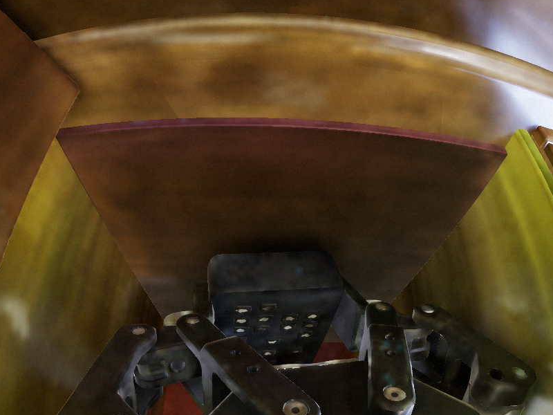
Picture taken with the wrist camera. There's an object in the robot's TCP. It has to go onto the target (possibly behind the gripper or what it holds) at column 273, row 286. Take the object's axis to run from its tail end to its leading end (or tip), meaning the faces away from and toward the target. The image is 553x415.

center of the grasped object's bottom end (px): (257, 330)
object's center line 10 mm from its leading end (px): (260, 345)
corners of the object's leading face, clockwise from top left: (209, 252), (331, 248), (285, 374), (210, 379)
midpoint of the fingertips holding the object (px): (267, 293)
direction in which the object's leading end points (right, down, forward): [-0.04, -0.73, 0.68]
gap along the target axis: 23.1 mm
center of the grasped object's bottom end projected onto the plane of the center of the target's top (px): (259, 294)

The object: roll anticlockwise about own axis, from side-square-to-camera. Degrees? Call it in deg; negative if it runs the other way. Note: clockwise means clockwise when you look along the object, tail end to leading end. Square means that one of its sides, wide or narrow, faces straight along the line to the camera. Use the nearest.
-10

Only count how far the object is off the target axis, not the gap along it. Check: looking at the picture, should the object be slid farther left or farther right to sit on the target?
Farther right

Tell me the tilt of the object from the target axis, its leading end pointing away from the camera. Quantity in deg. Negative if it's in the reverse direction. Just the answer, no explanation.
+14

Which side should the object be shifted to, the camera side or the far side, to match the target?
The camera side, 11.9 mm.

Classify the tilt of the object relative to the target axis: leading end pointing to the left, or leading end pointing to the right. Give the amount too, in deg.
9 deg left
